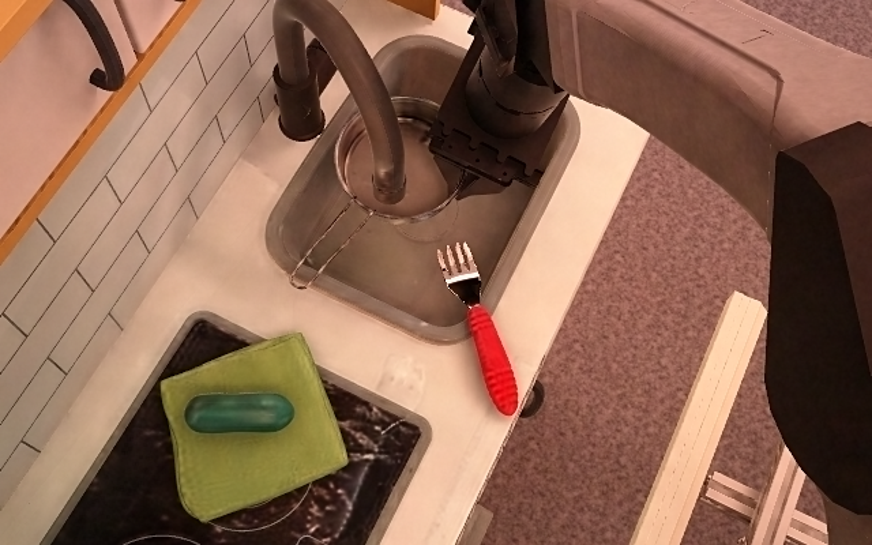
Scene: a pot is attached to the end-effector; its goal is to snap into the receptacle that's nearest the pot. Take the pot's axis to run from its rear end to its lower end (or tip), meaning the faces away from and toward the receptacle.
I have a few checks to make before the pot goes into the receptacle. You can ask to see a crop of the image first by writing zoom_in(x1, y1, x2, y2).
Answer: zoom_in(120, 0, 660, 540)
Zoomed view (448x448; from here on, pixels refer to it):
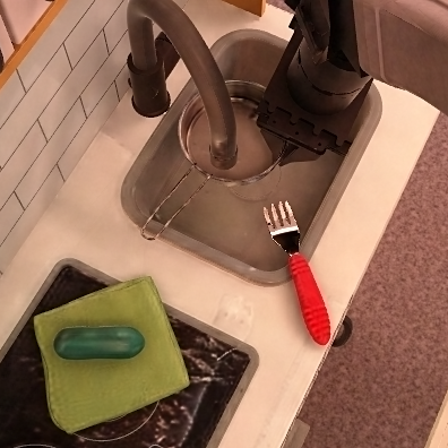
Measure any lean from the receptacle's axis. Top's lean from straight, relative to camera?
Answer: 5° toward the camera.
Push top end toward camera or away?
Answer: away
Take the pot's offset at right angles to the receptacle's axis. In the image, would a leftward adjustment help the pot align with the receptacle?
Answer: No
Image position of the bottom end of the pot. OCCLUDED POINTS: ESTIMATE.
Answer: (234, 141)
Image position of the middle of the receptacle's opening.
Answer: (256, 144)
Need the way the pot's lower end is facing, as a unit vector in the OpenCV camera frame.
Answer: [-0.04, 0.32, 0.95]
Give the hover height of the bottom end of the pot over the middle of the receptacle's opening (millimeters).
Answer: 4.9 mm
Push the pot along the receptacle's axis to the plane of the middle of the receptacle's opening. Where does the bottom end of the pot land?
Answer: (234, 144)
